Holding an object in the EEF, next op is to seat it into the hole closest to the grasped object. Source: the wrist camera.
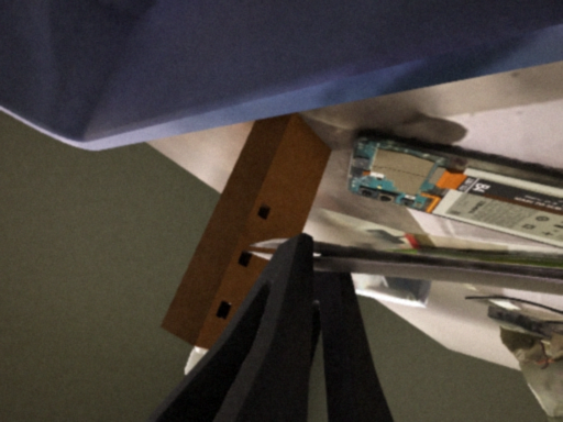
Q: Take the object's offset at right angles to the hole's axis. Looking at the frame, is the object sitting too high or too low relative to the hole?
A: Too high
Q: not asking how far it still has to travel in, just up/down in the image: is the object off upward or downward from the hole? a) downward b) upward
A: b
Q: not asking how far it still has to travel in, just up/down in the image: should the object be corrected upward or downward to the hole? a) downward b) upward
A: a
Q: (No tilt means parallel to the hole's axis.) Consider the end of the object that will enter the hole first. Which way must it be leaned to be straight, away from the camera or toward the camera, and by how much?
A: Toward the camera, 22°
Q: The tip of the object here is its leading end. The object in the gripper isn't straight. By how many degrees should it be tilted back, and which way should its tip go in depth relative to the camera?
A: 22°, tip toward the camera
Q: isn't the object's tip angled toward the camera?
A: no
